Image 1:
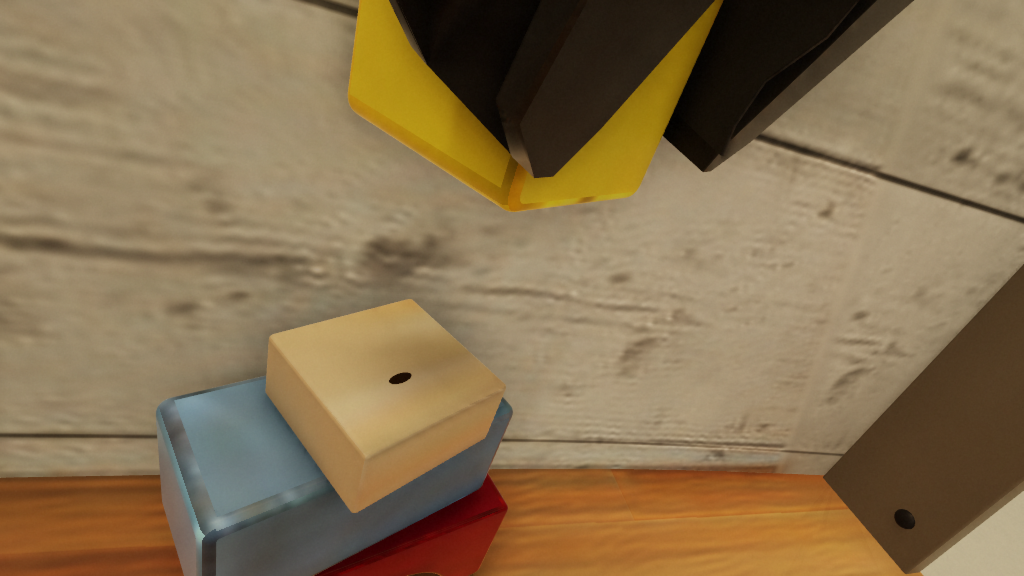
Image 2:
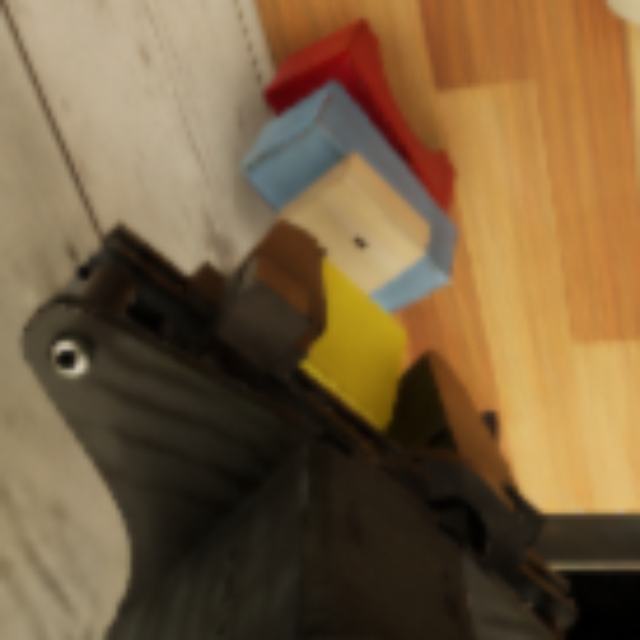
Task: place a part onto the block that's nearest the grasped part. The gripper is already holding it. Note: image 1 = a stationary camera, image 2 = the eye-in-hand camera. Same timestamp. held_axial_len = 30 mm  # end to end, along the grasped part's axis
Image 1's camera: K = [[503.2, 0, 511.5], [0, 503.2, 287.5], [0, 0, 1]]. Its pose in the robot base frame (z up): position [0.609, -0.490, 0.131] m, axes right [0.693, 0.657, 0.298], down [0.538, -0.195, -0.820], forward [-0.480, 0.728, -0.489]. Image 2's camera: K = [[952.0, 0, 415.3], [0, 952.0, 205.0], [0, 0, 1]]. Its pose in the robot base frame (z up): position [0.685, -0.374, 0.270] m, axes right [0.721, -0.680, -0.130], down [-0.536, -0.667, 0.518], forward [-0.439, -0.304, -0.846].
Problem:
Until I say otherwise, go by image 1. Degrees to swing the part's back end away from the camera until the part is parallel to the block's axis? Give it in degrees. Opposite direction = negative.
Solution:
-1

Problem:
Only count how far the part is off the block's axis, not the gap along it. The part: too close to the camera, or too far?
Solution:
Too close

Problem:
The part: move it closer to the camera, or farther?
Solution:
Farther

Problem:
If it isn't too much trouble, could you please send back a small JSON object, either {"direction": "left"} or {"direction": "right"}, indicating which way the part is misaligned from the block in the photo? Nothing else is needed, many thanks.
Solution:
{"direction": "right"}

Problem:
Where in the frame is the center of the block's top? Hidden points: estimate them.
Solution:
(393, 360)

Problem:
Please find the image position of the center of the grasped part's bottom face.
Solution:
(496, 158)

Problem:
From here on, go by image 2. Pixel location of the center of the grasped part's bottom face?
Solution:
(317, 323)

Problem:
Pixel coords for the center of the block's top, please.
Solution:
(344, 247)

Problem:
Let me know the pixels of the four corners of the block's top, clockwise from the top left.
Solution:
(263, 239), (343, 175), (426, 255), (345, 313)

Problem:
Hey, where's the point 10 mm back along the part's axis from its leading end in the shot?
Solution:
(306, 353)

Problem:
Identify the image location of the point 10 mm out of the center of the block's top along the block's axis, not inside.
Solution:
(336, 270)

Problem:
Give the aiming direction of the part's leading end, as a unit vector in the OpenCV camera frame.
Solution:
[0.15, -0.51, 0.85]

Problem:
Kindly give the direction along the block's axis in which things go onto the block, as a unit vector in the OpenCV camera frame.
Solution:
[0.13, -0.52, 0.85]

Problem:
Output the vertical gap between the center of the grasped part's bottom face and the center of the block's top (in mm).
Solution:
40 mm

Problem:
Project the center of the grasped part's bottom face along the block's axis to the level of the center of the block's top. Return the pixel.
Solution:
(352, 225)

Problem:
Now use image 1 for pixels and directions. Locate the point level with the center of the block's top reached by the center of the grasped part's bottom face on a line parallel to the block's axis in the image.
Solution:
(431, 376)
